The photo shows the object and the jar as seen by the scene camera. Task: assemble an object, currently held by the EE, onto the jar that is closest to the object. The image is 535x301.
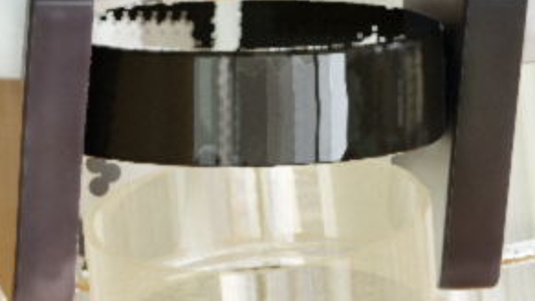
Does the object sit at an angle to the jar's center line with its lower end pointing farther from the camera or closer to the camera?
Closer
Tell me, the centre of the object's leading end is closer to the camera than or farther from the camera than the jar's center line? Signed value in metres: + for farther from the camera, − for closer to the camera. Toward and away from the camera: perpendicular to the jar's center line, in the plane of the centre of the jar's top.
0.0000
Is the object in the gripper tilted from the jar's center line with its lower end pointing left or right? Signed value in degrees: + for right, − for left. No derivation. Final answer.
-4
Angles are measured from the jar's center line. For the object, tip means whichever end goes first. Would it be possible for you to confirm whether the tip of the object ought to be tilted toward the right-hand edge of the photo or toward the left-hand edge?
It ought to be tilted toward the right-hand edge.
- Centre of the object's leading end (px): (245, 134)
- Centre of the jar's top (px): (256, 210)
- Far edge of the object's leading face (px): (240, 103)
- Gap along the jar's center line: 0.0091 m
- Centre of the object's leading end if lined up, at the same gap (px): (248, 134)
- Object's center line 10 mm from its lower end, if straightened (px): (237, 50)
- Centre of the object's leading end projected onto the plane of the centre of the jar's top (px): (252, 210)
